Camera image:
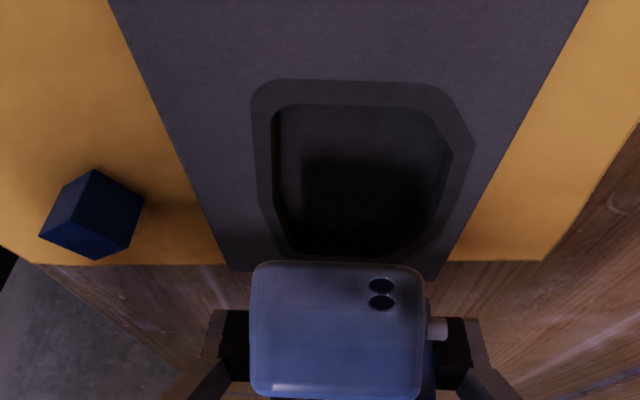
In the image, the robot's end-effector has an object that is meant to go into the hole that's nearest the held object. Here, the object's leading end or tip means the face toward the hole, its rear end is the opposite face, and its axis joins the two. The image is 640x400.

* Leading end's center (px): (344, 291)
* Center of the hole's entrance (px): (354, 200)
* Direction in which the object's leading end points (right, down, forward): [0.04, -0.92, 0.40]
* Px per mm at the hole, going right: 2.9
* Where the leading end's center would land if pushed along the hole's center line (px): (346, 221)
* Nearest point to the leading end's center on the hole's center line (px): (353, 273)
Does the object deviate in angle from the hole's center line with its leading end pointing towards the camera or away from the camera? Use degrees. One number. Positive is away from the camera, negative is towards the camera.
-10.6
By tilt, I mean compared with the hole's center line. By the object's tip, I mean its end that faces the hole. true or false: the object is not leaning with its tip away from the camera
true
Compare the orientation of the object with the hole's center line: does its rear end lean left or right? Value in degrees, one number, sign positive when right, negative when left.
0.5
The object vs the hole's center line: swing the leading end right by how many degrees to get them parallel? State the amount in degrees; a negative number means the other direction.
0.5
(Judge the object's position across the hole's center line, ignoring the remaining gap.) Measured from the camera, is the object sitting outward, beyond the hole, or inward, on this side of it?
Outward
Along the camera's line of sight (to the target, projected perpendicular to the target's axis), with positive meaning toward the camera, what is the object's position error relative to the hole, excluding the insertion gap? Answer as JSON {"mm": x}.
{"mm": -14.5}
